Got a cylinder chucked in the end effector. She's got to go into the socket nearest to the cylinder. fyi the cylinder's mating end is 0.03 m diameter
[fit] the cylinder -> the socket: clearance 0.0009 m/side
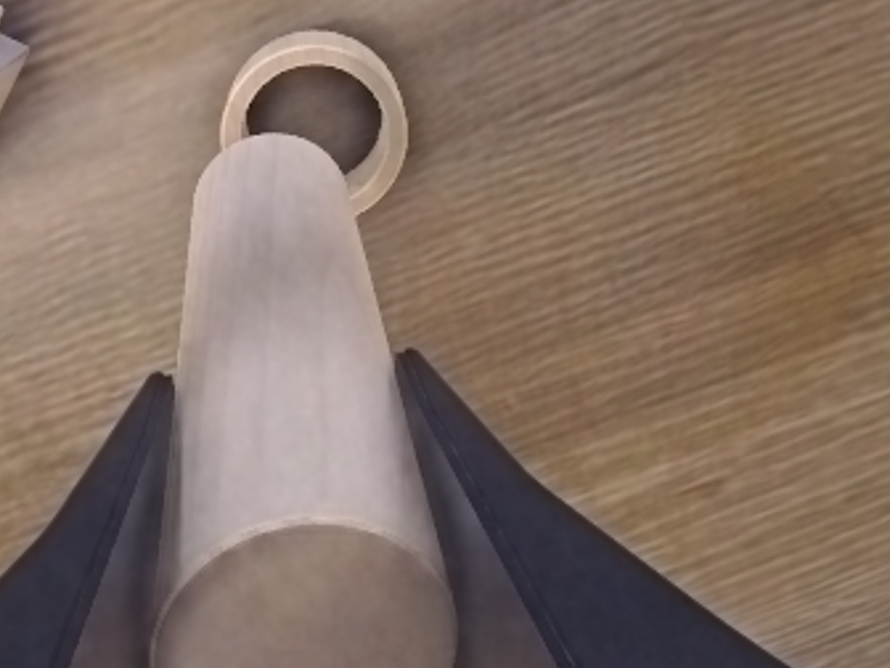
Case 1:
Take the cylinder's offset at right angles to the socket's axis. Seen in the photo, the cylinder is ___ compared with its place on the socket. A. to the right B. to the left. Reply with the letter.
B

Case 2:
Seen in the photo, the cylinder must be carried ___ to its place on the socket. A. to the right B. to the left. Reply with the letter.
A

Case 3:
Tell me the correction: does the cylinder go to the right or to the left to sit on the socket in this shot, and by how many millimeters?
To the right, 7.9 millimeters

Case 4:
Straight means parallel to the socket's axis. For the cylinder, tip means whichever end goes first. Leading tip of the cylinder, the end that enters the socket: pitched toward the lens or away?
Toward the lens

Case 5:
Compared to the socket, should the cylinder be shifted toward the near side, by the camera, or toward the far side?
Toward the near side, 4.1 mm.

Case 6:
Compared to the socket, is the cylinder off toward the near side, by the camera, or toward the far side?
Toward the far side, 4.1 mm.

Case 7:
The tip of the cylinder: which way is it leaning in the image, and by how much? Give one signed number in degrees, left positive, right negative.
4.8°
